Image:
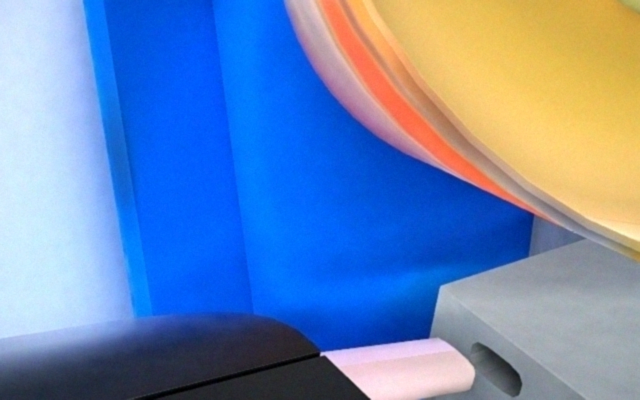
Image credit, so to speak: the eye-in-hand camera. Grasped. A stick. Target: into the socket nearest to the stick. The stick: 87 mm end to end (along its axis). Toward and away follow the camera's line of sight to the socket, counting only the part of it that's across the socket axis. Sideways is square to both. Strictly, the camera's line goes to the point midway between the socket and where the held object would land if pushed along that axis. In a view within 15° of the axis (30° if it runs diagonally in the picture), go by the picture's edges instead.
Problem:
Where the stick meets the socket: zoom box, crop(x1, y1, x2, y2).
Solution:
crop(320, 140, 580, 400)
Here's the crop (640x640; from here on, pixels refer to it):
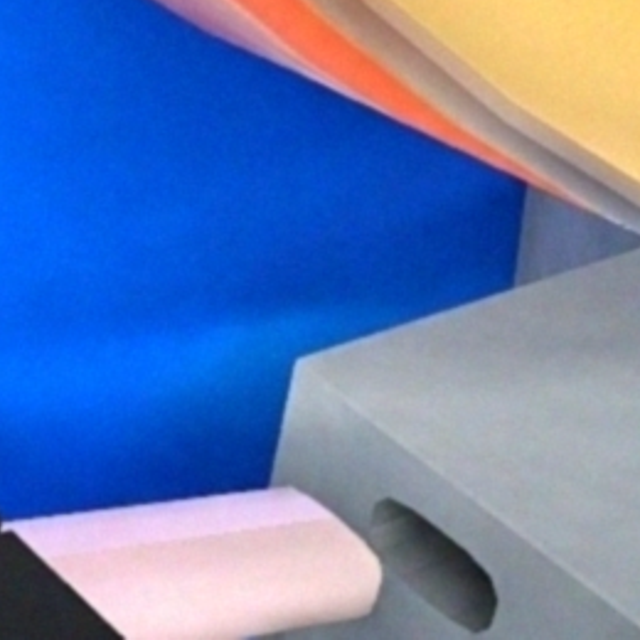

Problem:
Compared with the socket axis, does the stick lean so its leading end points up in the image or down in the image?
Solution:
down

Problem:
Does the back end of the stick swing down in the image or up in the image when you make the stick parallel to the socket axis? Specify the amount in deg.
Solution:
down, 10°
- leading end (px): (340, 547)
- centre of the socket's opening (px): (430, 563)
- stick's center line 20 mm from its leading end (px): (118, 582)
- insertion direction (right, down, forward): [0.83, -0.17, 0.53]
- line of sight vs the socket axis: 49°
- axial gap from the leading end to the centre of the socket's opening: 7.8 mm
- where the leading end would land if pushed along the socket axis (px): (415, 517)
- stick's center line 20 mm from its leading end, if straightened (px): (125, 636)
